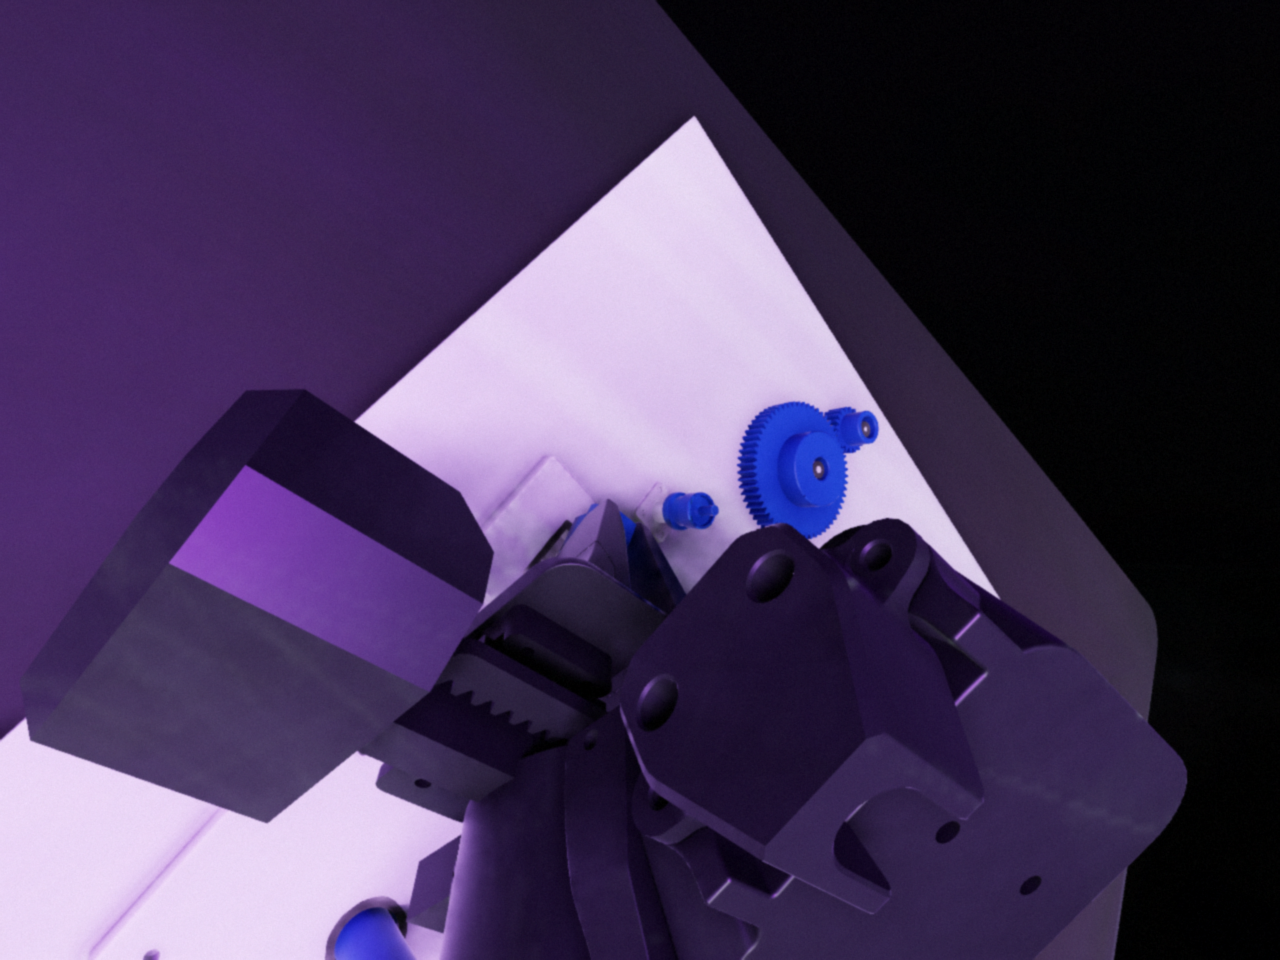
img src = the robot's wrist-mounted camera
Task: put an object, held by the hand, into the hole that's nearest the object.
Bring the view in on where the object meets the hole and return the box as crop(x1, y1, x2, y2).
crop(490, 480, 620, 610)
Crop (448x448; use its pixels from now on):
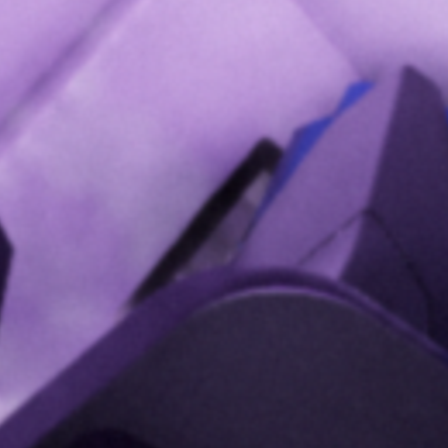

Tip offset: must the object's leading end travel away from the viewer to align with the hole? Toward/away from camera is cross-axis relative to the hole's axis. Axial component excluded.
Yes

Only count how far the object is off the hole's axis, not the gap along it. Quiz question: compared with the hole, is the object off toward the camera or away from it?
Toward it

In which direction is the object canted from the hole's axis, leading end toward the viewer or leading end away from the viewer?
Toward

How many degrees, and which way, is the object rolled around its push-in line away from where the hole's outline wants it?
9° counterclockwise.

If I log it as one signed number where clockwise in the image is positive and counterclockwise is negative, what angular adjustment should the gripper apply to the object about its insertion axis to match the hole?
9°

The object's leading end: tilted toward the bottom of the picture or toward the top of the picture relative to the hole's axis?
Down

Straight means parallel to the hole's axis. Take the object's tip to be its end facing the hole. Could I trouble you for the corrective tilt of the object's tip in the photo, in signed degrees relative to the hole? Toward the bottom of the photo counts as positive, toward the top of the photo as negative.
-11°

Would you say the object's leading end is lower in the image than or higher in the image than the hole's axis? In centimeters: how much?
Higher, 0.39 cm

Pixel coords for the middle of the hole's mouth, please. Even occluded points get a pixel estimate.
(231,263)

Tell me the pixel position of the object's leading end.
(284,225)

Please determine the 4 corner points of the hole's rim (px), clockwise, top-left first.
(266,165), (313,215), (195,364), (144,314)

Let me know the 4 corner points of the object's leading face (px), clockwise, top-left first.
(295,127), (346,165), (272,327), (218,289)

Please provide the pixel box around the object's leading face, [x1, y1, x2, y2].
[218, 127, 346, 327]

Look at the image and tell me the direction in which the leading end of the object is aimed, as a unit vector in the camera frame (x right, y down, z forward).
[-0.63, 0.24, 0.74]

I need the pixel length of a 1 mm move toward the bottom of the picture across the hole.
10.2

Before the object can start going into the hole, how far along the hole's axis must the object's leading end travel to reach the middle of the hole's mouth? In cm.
1.48 cm

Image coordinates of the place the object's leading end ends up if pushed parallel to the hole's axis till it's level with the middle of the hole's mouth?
(210,222)
